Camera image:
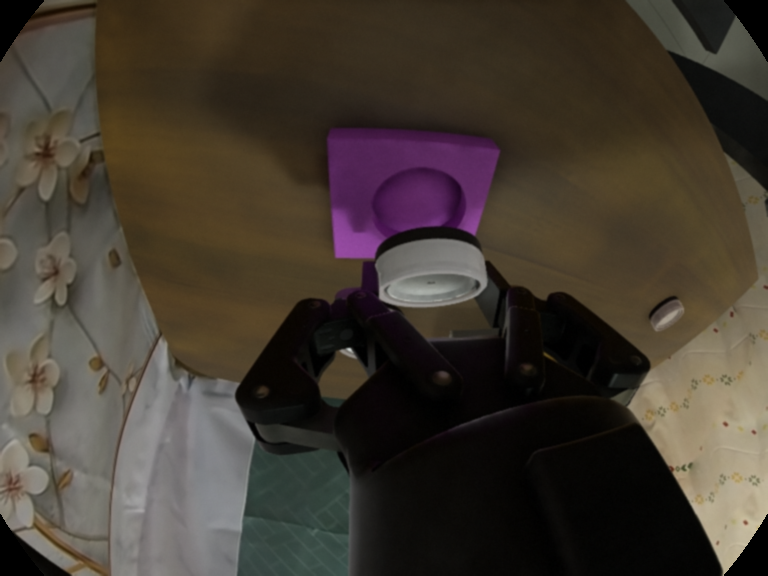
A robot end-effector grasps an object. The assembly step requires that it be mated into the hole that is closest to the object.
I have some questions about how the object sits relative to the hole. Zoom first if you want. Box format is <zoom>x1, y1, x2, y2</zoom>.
<zoom>310, 110, 520, 320</zoom>
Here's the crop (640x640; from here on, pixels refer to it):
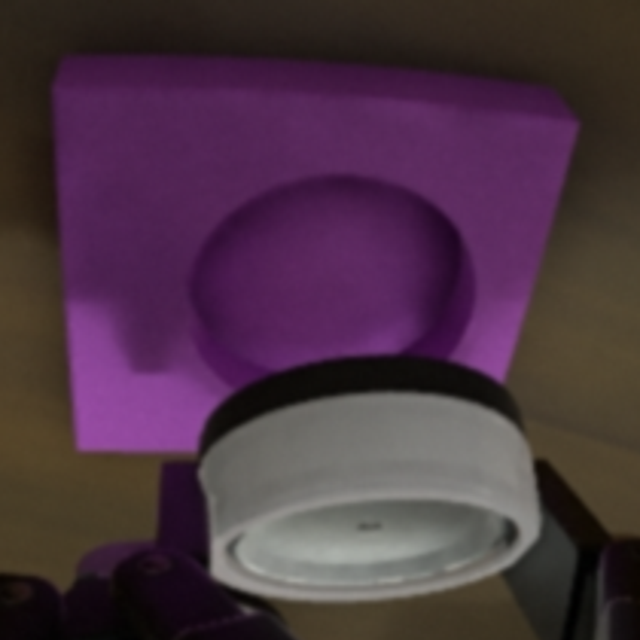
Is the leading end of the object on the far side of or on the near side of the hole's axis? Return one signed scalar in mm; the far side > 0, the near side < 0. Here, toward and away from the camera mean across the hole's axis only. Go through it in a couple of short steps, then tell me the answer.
Leading end at [360, 434], hole at [332, 304]
Gap along the axis ≈ 36.9 mm
Pushed straight in, it lands at [336, 314]
Its miss has a component of 10.3 px to the far side
Scale that way ≈ 3.86 px/mm
Offset = 10.3 / 3.86 = 2.7 mm
So: 2.7
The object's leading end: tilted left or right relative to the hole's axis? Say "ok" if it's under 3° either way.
Right
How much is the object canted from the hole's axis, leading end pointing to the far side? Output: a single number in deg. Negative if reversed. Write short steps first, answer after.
If it were straight, the object would be seen about 44° from end-on
It's seen about 65° from end-on
Its tail end leans 65 - 44 = 21° to the far side, so its leading end points to the near side
So: -21
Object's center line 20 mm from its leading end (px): [370, 539]
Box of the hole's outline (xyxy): [184, 175, 476, 413]
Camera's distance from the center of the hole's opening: 19.6 cm
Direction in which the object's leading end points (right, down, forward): [-0.03, -0.94, 0.33]
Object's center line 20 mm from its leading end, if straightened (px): [376, 516]
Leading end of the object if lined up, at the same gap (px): [355, 424]
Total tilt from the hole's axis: 21°
